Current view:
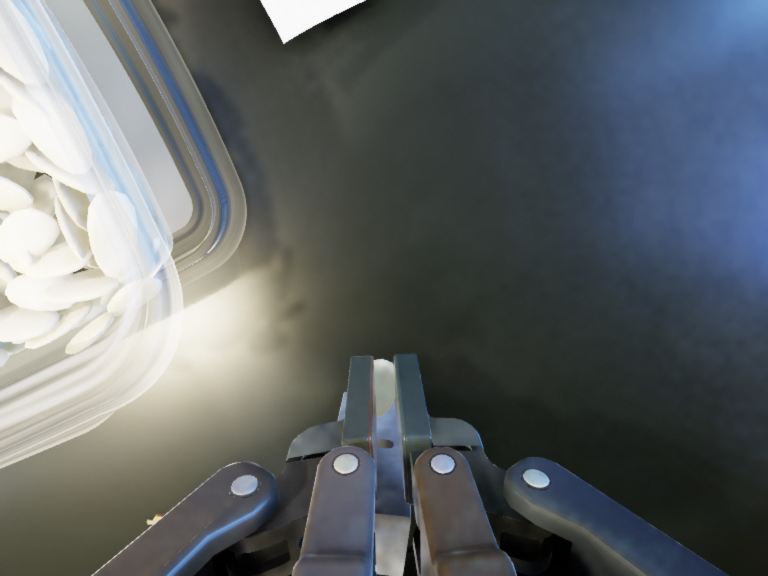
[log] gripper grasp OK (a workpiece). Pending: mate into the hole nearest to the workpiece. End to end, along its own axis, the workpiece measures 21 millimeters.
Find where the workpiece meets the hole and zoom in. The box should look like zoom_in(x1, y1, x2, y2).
zoom_in(330, 320, 460, 450)
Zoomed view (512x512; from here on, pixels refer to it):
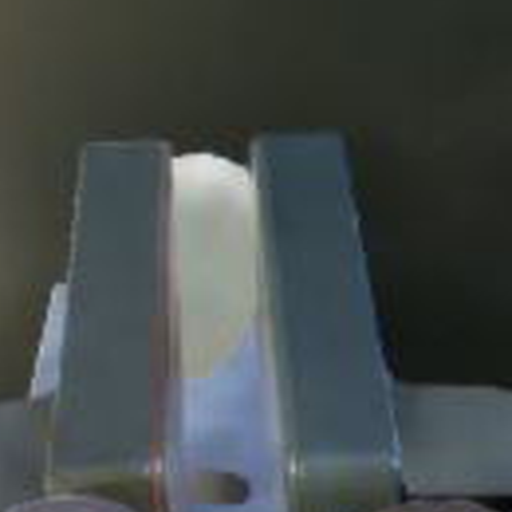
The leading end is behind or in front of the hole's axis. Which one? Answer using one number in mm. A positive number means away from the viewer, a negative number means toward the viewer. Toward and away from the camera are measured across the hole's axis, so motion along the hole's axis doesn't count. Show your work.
Leading end at x=179, y=380, hole at x=166, y=482
Gap along the axis ≈ 8.9 mm
Pushed straight in, it lands at x=168, y=476
Its miss has a component of 6.2 px away from the viewer
Scale that way ≈ 7.53 px/mm
Offset = 6.2 / 7.53 = 0.8 mm
So: 0.8
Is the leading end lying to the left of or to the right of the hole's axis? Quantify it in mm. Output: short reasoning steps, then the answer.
Leading end at x=179, y=380, hole at x=166, y=482
Gap along the axis ≈ 8.9 mm
Pushed straight in, it lands at x=168, y=476
Its miss has a component of 1.0 px to the right
Scale that way ≈ 12.29 px/mm
Offset = 1.0 / 12.29 = 0.1 mm
So: 0.1 mm right
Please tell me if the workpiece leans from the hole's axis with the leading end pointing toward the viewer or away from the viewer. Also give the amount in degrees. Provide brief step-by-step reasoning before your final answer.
If it were straight, the workpiece would be seen about 58° from end-on
It's seen about 52° from end-on
Its back end leans 58 - 52 = 6° toward the viewer, so its leading end points away from the viewer
So: 6° away
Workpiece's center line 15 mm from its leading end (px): x=198, y=220
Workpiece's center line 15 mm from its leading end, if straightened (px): x=198, y=211
